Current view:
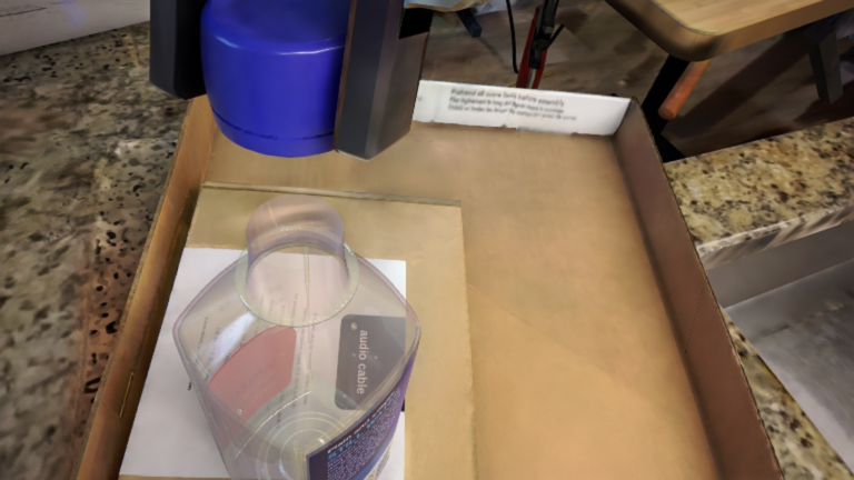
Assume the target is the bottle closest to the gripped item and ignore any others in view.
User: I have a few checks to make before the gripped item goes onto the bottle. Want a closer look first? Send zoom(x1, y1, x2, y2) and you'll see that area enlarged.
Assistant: zoom(90, 0, 510, 420)
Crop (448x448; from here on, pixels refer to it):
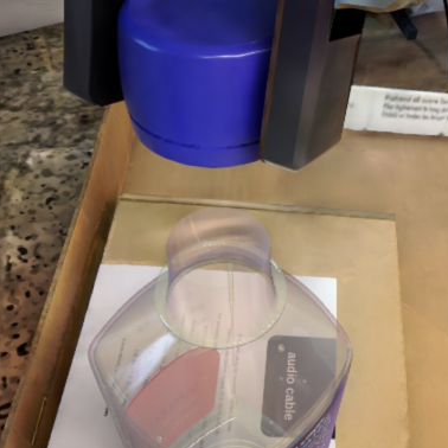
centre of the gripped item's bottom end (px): (215, 121)
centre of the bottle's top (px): (219, 244)
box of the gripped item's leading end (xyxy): [132, 80, 295, 170]
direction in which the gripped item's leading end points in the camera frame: [-0.11, 0.71, 0.70]
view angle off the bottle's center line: 38°
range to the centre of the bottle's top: 14.8 cm
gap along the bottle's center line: 32.8 mm
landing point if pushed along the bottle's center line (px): (221, 232)
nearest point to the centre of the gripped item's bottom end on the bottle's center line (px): (212, 134)
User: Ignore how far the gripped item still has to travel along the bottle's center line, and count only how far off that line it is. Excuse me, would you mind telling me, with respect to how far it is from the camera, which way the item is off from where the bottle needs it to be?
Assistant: Too far from the camera
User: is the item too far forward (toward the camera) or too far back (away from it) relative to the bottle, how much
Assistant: too far back, 3.4 mm
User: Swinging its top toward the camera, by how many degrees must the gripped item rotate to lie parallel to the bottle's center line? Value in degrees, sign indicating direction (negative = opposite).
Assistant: +8
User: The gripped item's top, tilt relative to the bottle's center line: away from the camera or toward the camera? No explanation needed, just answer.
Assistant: away
